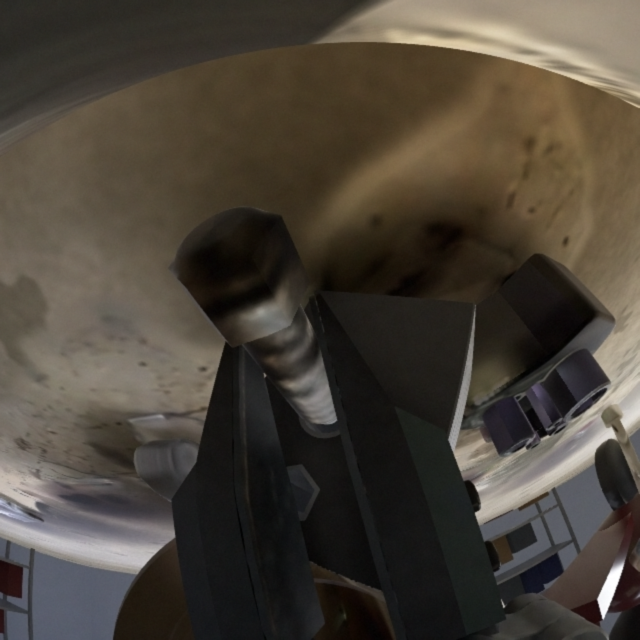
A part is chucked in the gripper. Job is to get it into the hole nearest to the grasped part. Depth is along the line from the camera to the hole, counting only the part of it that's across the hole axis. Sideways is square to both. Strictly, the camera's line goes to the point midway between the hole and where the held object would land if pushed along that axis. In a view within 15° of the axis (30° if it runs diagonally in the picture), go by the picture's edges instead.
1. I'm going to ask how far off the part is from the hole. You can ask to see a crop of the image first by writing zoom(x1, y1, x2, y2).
zoom(180, 280, 400, 500)
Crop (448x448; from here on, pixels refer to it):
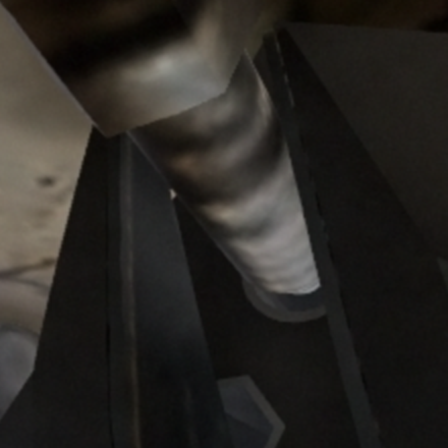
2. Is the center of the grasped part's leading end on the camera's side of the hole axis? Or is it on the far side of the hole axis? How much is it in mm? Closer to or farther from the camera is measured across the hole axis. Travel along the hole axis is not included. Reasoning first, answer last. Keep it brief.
Leading end at (305, 274), hole at (301, 262)
Gap along the axis ≈ 1.6 mm
Pushed straight in, it lands at (309, 279)
Its miss has a component of 18.4 px towards the camera
Scale that way ≈ 6.72 px/mm
Offset = 18.4 / 6.72 = 2.7 mm
=> Camera's side, 2.7 mm
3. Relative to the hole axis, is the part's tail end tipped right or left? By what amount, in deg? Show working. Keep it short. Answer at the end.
Leading end at (305, 274)
30 mm back along its center line: (207, 125)
If it were straight, that would be at (199, 128)
The difference has a component of 8.7 px right
At about 11.39 px/mm, that's 8.7 / 11.39 = 0.8 mm
Its tail end leans asin(0.8 / 30) = 2° that way, so its leading end points left
=> Right, 2°
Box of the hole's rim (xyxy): [250, 215, 354, 312]
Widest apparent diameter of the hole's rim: 108 px
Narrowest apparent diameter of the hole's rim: 91 px
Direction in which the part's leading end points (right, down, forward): [0.31, 0.66, 0.69]
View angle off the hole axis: 32°
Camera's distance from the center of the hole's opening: 8.3 cm
